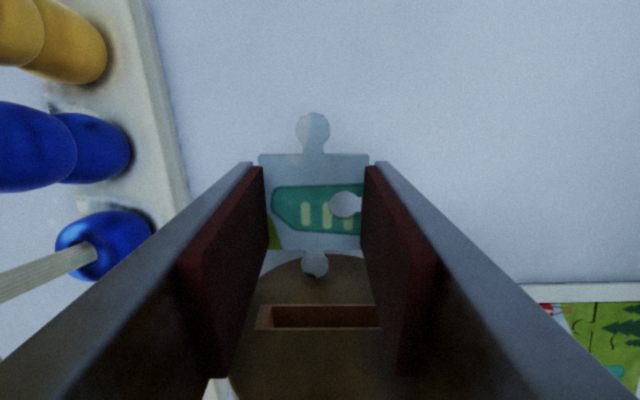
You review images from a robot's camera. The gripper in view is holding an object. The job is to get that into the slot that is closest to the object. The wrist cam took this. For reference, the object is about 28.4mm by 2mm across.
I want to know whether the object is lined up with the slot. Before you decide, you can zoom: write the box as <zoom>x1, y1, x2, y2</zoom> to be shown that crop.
<zoom>120, 40, 480, 400</zoom>
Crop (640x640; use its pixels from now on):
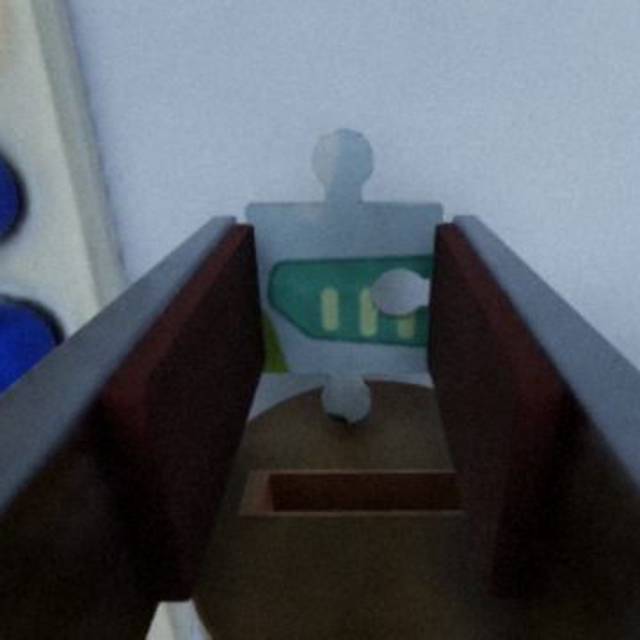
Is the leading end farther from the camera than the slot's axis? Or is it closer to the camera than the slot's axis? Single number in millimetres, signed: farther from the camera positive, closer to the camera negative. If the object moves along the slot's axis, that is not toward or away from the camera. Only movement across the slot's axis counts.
15.1
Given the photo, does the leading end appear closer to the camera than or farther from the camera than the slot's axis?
farther
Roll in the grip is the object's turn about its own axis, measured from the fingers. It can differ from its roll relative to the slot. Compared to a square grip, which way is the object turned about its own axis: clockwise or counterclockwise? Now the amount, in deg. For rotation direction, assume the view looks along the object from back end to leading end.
0°
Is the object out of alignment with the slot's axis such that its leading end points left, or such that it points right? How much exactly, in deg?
left, 1°
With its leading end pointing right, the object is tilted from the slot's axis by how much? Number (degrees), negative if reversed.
-1
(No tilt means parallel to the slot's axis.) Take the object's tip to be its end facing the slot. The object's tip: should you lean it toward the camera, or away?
away
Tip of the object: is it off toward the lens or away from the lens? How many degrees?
Toward the lens, 2°
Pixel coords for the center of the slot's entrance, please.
[377, 491]
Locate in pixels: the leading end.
[347, 419]
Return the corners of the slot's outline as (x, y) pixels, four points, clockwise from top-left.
[268, 473], [484, 472], [495, 510], [260, 511]
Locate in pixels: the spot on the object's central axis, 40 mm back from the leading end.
[343, 194]
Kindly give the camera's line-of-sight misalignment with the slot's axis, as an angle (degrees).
41°
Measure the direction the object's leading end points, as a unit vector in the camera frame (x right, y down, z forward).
[0.00, 0.92, 0.40]
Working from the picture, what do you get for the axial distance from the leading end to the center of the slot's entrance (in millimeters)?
0.6 mm
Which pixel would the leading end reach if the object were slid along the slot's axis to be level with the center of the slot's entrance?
[347, 421]
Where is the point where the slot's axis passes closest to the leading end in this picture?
[377, 488]
